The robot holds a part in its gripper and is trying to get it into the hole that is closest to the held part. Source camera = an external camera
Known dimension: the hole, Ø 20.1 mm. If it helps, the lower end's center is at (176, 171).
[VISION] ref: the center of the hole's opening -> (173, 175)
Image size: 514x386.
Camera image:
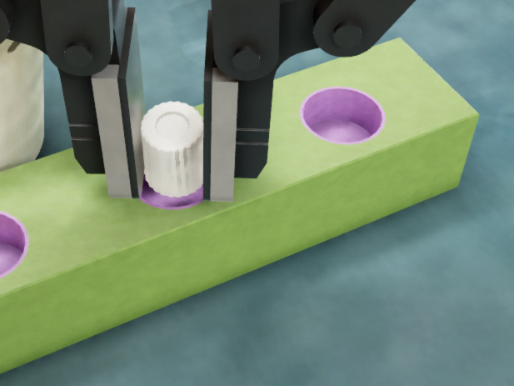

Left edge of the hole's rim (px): (130, 176)
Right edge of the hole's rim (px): (215, 174)
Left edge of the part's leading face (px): (144, 172)
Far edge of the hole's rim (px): (172, 146)
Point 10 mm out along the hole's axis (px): (172, 145)
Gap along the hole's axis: 1.8 mm
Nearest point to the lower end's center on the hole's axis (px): (173, 170)
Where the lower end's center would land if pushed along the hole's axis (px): (176, 176)
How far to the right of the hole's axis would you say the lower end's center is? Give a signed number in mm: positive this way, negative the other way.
0.7
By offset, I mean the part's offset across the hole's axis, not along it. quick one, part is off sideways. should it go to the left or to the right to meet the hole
to the left
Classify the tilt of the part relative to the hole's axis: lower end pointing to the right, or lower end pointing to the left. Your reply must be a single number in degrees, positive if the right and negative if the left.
2
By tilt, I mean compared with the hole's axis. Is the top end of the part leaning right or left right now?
Left
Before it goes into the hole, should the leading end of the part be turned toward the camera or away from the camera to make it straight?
toward
